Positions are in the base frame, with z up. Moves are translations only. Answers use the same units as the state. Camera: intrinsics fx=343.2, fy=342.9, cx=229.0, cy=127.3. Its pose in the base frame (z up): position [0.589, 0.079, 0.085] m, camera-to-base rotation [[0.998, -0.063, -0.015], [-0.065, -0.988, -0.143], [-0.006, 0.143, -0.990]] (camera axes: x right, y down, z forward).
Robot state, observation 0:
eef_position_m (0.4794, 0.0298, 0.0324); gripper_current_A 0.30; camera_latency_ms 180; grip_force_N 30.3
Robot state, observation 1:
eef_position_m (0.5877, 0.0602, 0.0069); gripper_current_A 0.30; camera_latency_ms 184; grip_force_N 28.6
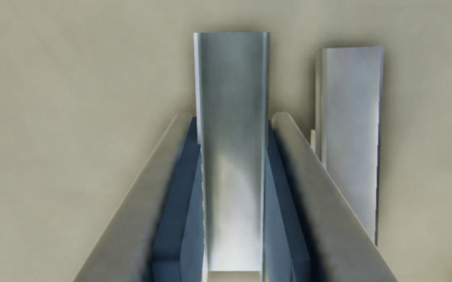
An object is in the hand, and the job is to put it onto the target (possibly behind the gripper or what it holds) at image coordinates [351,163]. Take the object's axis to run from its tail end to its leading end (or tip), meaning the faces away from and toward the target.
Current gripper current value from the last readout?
0.30 A
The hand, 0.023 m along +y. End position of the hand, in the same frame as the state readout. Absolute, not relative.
(0.5877, 0.0832, 0.0069)
